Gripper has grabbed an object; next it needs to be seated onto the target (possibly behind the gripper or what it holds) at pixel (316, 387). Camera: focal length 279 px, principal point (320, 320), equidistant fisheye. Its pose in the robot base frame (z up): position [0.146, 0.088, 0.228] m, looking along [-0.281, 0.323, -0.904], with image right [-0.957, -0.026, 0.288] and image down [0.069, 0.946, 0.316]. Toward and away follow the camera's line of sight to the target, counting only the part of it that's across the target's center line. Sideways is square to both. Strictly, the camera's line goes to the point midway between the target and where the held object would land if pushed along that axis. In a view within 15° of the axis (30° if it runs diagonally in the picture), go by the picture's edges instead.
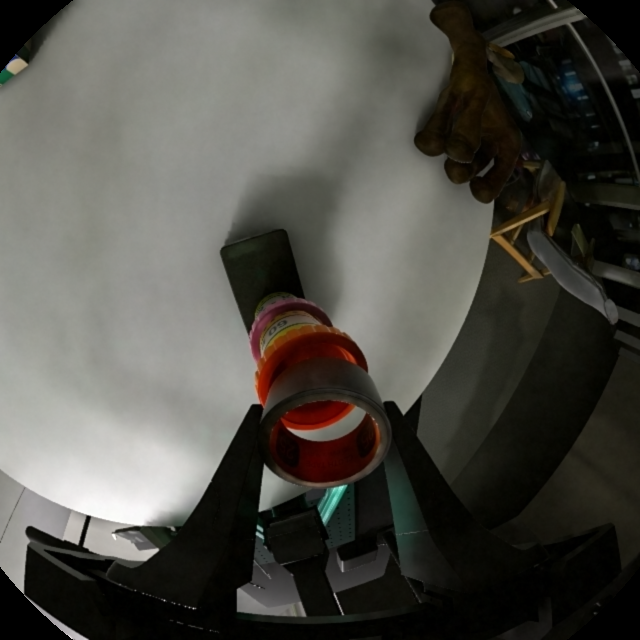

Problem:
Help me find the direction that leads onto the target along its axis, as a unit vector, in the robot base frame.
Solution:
[0.00, 0.00, -1.00]
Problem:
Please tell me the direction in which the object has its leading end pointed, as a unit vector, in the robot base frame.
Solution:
[-0.26, 0.07, -0.96]
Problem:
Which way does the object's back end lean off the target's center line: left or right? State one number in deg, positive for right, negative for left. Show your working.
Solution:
Leading end at (322, 406)
20 mm back along its center line: (325, 436)
If it were straight, that would be at (339, 438)
The difference has a component of 11.8 px left
At about 2.81 px/mm, that's 11.8 / 2.81 = 4.2 mm
Its back end leans asin(4.2 / 20) = 12° that way, so its leading end points right
So: -12
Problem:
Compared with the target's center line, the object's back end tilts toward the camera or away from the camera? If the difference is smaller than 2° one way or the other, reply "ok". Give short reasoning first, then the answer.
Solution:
Leading end at (322, 406)
20 mm back along its center line: (325, 436)
If it were straight, that would be at (339, 438)
The difference has a component of 6.2 px toward the camera
At about 1.88 px/mm, that's 6.2 / 1.88 = 3.3 mm
Its back end leans asin(3.3 / 20) = 9° that way, so its leading end points away from the camera
So: Toward
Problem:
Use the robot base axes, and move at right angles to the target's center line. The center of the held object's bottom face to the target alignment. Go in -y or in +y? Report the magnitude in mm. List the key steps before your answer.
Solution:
Move right ≈ 1.3 mm, along [-0.92, -0.40, 0.00]
Move away from the camera ≈ -5.1 mm, along [-0.40, 0.92, 0.00]
y: 1.3 × -0.4 + -5.1 × 0.92 = -5.2 mm
So: -y, 5.2 mm
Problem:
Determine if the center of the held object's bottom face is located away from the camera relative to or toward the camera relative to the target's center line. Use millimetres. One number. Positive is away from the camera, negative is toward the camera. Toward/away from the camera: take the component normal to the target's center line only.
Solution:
5.1
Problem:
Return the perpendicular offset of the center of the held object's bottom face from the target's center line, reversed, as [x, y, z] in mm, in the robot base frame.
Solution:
[0.8, -5.2, 0.0]
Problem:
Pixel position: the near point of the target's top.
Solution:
(292, 340)
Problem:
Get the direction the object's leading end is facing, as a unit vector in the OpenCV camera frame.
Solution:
[-0.03, -0.26, 0.97]
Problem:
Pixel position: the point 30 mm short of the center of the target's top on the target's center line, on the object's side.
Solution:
(340, 432)
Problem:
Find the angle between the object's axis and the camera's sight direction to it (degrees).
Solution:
33°
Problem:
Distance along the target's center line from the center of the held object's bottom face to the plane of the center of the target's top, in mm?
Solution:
7.3 mm
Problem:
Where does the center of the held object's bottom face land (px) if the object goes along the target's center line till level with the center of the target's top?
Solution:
(317, 397)
